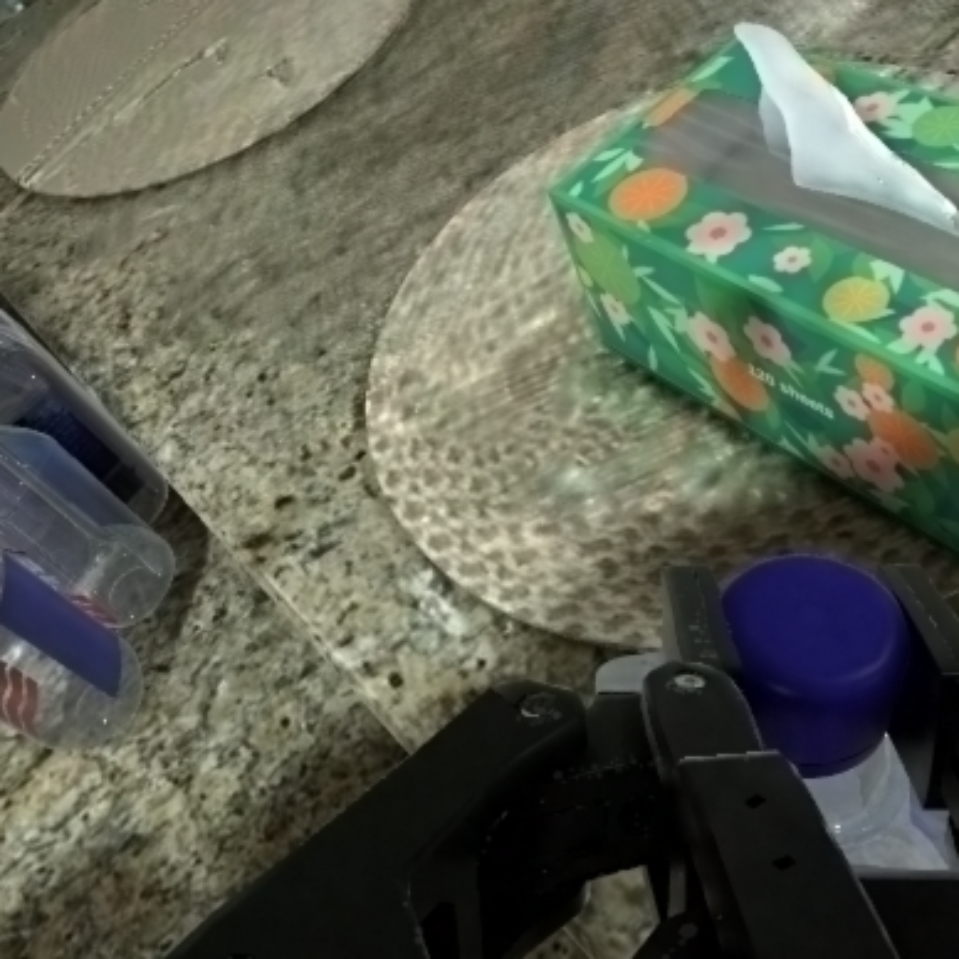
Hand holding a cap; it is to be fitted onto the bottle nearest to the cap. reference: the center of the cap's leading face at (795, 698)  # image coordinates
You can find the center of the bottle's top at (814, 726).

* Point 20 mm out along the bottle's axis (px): (803, 677)
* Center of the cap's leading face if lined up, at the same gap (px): (802, 670)
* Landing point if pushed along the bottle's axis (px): (809, 753)
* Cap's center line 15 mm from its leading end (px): (808, 640)

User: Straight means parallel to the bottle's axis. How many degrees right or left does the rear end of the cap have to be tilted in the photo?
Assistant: 15° left.

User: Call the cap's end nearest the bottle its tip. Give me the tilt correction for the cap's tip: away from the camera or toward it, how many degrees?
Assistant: Away from the camera, 8°

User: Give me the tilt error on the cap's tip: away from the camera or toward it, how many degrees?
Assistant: Toward the camera, 8°
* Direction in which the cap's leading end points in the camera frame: [0.02, 0.70, 0.72]
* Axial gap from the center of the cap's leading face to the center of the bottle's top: 23 mm

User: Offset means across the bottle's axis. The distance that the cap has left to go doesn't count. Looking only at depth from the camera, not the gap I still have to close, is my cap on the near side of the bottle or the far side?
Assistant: It's on the near side.
